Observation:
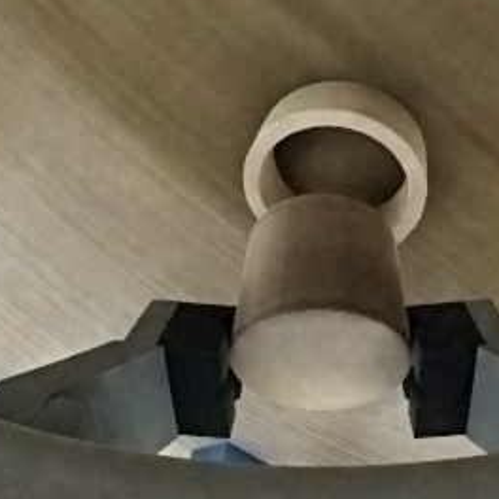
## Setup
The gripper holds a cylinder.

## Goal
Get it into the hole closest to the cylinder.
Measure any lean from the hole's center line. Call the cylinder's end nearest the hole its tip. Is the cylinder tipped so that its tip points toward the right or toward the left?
Its tip points toward the left.
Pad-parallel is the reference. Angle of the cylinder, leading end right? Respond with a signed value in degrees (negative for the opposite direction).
0
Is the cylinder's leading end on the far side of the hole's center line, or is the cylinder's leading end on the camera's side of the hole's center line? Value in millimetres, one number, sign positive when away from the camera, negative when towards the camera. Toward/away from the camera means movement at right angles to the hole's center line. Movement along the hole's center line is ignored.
4.2
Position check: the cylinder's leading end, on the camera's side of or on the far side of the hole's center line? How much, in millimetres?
Far side, 4.2 mm
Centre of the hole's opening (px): (333, 192)
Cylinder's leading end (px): (322, 249)
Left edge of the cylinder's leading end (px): (249, 238)
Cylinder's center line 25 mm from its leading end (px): (320, 348)
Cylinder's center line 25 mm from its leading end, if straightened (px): (299, 346)
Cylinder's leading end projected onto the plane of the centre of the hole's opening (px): (331, 208)
